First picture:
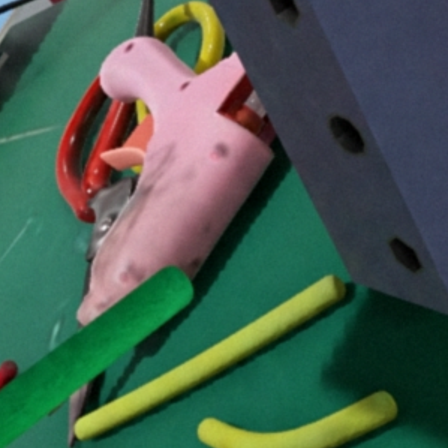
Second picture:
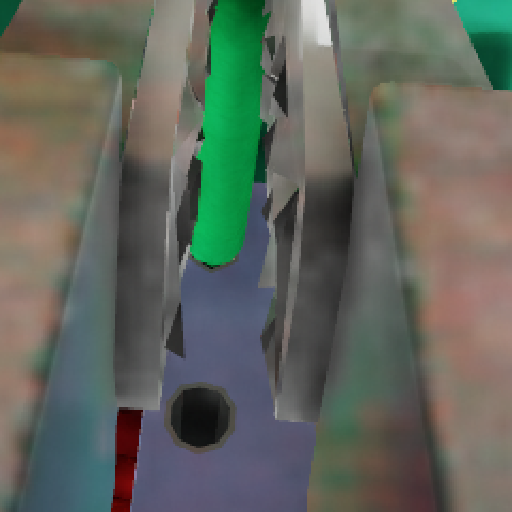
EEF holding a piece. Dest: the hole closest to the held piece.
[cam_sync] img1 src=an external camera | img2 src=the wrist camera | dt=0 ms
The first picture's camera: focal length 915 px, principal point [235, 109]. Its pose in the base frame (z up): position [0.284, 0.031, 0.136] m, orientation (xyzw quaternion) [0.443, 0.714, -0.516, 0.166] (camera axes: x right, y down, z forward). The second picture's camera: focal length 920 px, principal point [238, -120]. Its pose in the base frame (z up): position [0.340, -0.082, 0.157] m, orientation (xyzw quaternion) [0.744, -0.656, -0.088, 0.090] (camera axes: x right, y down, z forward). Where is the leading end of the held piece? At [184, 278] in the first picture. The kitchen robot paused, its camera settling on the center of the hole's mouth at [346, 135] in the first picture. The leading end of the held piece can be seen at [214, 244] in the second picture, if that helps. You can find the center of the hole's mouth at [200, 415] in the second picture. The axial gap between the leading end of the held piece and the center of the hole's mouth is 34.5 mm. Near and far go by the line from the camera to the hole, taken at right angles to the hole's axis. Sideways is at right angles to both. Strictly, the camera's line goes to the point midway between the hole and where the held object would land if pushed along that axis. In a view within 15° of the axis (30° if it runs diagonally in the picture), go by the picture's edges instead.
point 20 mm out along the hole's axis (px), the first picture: [252, 207]
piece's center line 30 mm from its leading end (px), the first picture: [7, 417]
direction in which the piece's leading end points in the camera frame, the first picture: [0.75, -0.53, 0.41]
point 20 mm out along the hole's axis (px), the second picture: [208, 334]
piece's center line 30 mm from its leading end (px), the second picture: [228, 47]
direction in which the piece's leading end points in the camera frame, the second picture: [-0.06, 0.80, 0.59]
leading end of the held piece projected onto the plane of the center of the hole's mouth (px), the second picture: [200, 397]
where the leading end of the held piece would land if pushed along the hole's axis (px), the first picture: [353, 147]

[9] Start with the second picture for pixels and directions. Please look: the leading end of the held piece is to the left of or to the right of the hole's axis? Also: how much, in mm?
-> left, 0.2 mm

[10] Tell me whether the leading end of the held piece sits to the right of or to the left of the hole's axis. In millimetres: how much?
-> left, 0.2 mm

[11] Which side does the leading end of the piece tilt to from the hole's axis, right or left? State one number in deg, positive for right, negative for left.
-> 1

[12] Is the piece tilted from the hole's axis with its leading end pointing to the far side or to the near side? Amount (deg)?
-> 0°

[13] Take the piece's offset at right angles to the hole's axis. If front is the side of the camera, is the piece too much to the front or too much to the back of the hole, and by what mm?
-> Too much to the back, 2.2 mm.

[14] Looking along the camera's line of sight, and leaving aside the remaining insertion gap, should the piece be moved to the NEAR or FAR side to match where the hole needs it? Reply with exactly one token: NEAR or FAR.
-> NEAR
